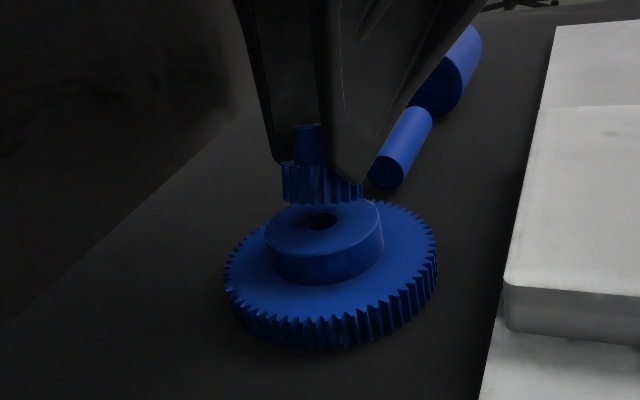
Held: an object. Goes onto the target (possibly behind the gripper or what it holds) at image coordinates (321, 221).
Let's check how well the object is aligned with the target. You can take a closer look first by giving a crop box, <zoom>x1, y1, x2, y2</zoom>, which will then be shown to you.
<zoom>200, 10, 470, 280</zoom>
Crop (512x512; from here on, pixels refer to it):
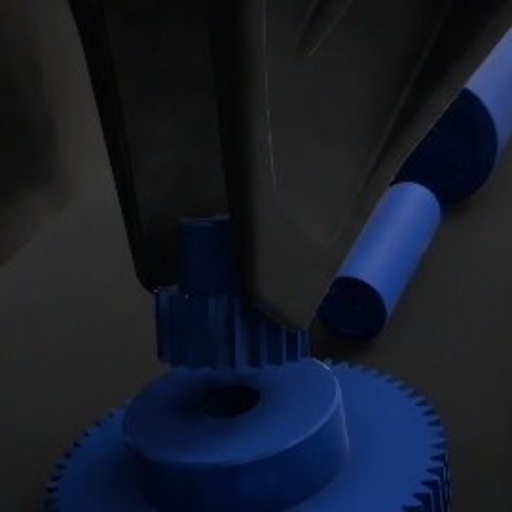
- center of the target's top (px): (229, 401)
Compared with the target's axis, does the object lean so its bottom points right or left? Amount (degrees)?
left, 10°
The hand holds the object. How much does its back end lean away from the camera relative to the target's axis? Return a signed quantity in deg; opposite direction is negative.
17
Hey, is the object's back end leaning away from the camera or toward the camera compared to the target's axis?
away
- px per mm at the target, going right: 6.6
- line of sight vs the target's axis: 60°
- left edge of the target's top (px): (120, 423)
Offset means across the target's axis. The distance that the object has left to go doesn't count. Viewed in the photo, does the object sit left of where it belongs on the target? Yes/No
No
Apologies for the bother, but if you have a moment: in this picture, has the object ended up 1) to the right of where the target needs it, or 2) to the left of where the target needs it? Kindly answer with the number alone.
1
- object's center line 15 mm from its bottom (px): (230, 254)
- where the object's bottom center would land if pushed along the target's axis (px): (241, 398)
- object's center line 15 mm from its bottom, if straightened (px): (214, 264)
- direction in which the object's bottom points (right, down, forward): [0.03, 0.98, 0.18]
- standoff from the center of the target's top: 0.0074 m
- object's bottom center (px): (232, 355)
